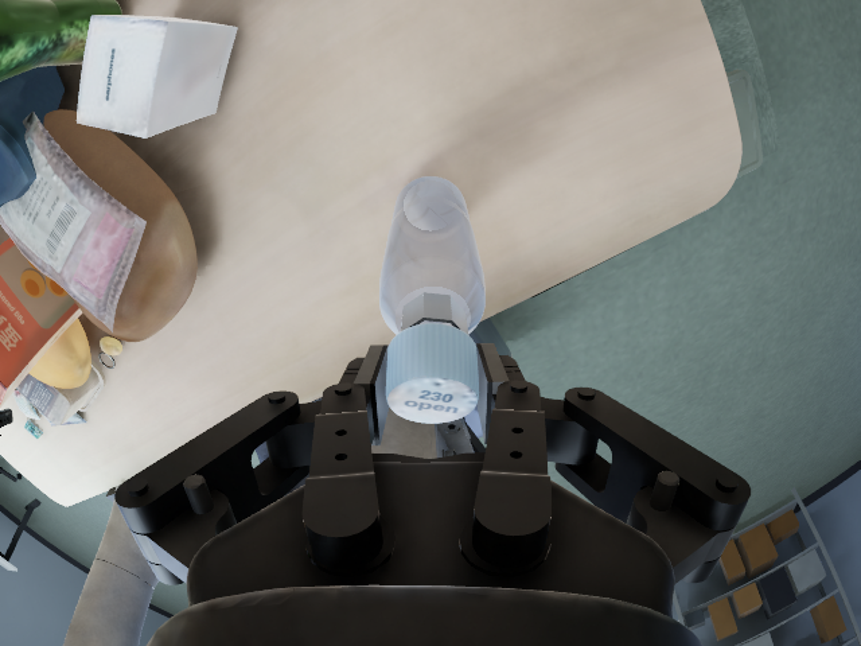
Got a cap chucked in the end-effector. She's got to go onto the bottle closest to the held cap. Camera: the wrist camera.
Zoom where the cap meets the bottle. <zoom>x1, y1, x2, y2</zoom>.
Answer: <zoom>360, 280, 510, 430</zoom>
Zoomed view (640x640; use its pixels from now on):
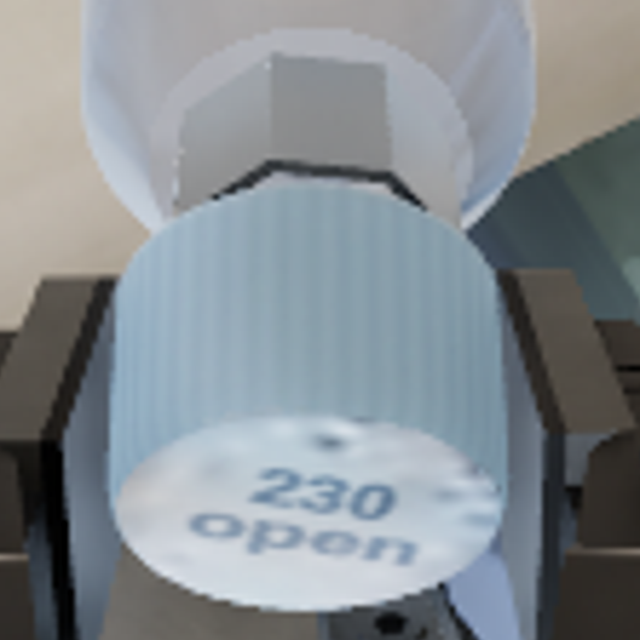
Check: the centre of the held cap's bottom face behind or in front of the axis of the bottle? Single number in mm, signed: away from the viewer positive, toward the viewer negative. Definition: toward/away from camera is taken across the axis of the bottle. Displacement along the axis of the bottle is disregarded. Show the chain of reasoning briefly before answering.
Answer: Leading end at [308, 306], bottle at [312, 282]
Gap along the axis ≈ 6.5 mm
Pushed straight on, it lands at [307, 261]
Its miss has a component of 21.3 px toward the viewer
Scale that way ≈ 8.54 px/mm
Offset = 21.3 / 8.54 = 2.5 mm
So: -2.5
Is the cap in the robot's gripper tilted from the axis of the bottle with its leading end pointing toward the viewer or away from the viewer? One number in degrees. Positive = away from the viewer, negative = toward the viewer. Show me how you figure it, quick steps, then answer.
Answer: If it were straight, the cap would be seen about 39° from end-on
It's seen about 52° from end-on
Its back end leans 52 - 39 = 13° away from the viewer, so its leading end points toward the viewer
So: -13
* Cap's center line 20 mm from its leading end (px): [308, 497]
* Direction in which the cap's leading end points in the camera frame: [0.00, -0.75, 0.67]
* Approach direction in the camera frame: [-0.01, -0.57, 0.82]
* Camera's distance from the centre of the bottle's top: 16.5 cm
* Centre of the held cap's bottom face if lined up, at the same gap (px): [313, 327]
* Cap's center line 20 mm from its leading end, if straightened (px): [310, 461]
